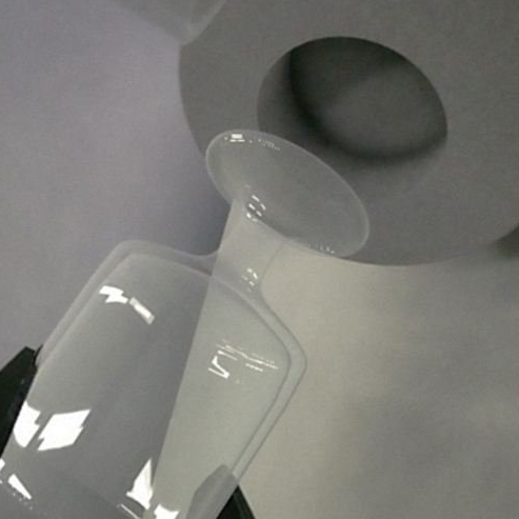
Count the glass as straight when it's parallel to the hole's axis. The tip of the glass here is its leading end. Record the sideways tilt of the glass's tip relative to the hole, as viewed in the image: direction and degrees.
Right, 2°
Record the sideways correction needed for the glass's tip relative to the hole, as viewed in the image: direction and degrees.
Left, 2°
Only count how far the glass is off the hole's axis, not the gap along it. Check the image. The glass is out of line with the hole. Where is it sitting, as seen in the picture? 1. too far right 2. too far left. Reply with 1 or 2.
2
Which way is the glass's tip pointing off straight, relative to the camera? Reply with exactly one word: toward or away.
toward
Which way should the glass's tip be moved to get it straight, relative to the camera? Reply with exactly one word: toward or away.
away
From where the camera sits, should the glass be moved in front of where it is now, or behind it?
in front
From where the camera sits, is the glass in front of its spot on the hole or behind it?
behind
